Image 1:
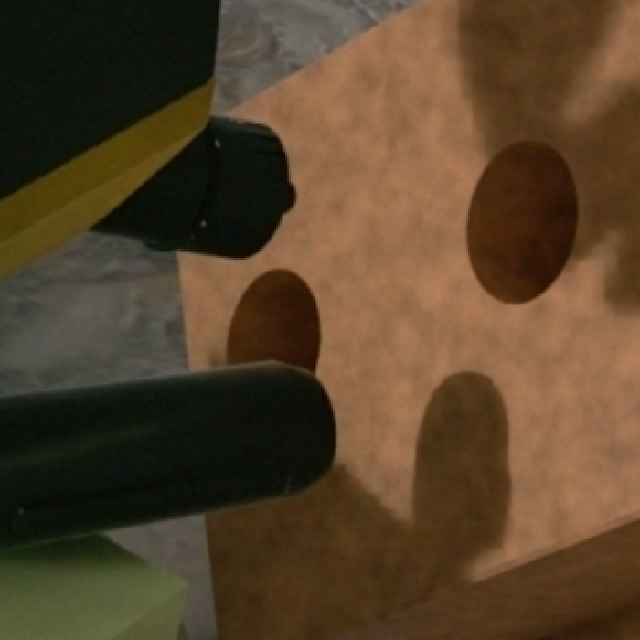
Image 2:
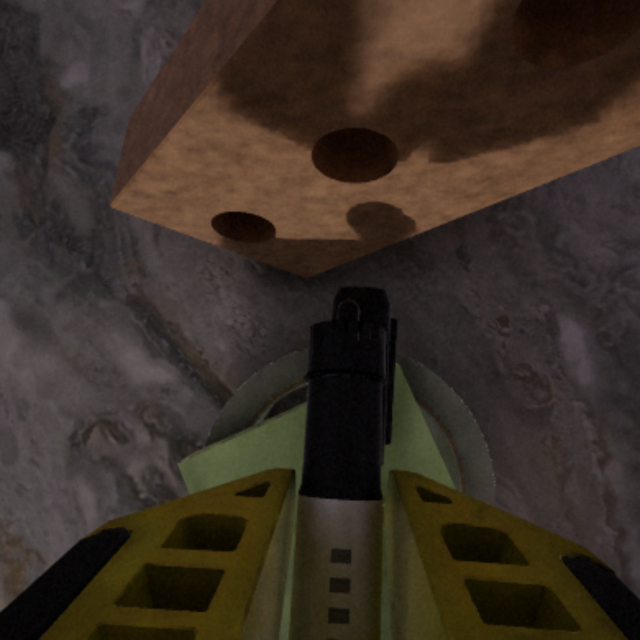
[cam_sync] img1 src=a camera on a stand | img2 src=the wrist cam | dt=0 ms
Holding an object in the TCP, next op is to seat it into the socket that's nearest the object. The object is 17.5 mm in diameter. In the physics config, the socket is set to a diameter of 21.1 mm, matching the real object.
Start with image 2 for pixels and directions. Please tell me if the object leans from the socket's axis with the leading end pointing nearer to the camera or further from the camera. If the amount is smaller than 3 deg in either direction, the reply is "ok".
ok
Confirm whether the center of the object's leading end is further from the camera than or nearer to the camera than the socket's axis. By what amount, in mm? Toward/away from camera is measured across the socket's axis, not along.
further, 1.9 mm
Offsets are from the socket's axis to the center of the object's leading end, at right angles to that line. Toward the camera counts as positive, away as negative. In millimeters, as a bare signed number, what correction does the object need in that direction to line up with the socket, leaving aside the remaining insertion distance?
1.9
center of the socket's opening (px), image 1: [521, 221]
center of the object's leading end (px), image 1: [292, 198]
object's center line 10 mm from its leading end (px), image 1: [226, 187]
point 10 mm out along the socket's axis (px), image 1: [462, 212]
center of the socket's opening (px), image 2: [354, 158]
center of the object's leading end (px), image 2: [348, 300]
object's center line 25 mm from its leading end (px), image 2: [343, 414]
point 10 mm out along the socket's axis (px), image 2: [353, 193]
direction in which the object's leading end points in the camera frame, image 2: [0.05, -0.95, 0.31]
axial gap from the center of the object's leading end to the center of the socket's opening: 36.0 mm
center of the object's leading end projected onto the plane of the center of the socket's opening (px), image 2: [354, 162]
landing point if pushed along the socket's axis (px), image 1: [515, 234]
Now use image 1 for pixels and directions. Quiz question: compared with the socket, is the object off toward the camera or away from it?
Away from it
